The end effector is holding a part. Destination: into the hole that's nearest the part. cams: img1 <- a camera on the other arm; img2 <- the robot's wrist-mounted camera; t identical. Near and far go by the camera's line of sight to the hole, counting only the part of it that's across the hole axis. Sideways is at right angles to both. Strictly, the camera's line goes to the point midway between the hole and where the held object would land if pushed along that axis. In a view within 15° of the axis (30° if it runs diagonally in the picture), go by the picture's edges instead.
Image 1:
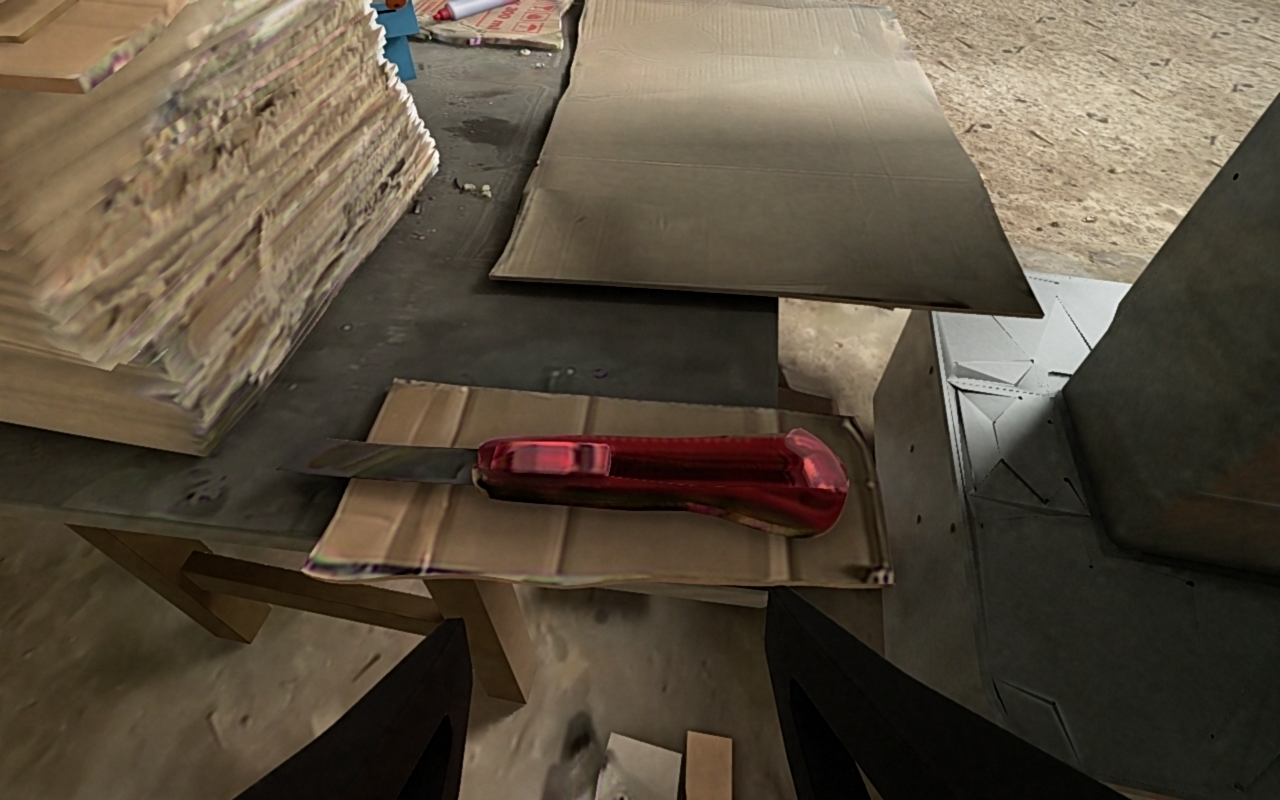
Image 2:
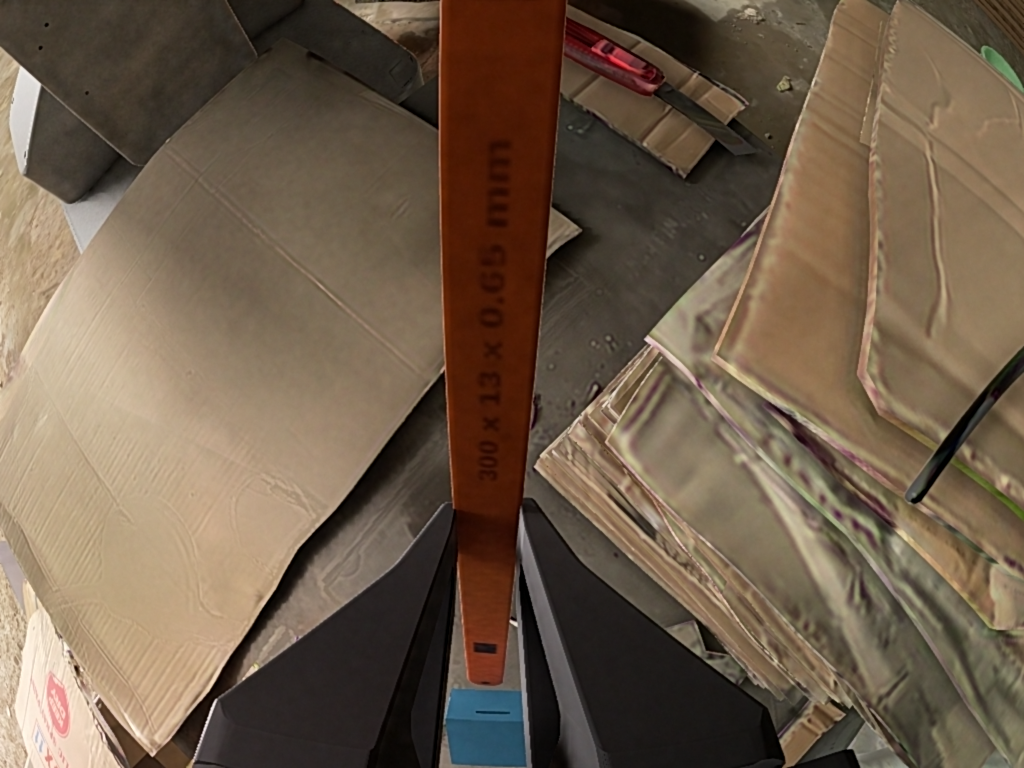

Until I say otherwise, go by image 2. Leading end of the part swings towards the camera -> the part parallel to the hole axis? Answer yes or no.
Yes

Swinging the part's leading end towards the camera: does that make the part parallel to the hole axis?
Yes

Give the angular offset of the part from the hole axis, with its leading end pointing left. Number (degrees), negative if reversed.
+1.3

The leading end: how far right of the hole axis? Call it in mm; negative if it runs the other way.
-2.5

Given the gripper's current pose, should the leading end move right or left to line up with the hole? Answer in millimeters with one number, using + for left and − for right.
-2.5

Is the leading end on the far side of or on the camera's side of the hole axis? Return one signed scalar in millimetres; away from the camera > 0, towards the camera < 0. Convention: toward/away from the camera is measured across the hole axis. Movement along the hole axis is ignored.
-0.2

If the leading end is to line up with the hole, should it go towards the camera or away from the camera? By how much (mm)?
Away, 0.2 mm
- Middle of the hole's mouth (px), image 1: (385, 11)
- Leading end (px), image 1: (396, 9)
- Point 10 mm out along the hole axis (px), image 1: (389, 11)
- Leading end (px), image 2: (485, 685)
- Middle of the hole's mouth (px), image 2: (493, 712)
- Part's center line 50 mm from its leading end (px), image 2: (485, 646)
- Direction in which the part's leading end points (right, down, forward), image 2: [-0.05, 0.77, 0.64]
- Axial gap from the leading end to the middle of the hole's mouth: 18.3 mm
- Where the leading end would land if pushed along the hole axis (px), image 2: (487, 713)
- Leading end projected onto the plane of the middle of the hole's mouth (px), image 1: (388, 10)
